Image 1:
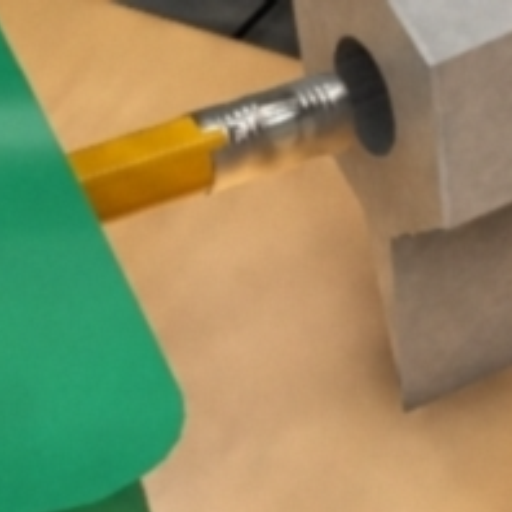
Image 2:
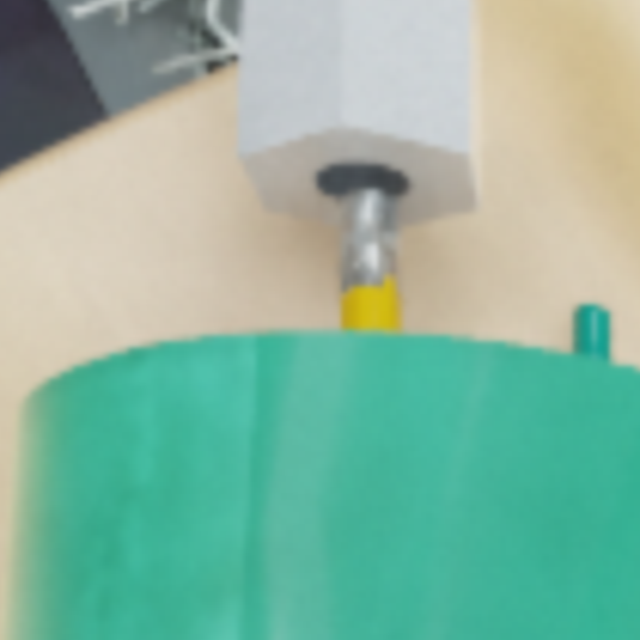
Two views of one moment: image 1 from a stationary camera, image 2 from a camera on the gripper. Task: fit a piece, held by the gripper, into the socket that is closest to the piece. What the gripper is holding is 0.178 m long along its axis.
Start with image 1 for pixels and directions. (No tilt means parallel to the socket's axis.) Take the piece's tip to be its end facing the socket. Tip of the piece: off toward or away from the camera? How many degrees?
Away, 7°
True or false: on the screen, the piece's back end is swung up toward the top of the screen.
True
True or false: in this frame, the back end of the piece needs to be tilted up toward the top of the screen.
False
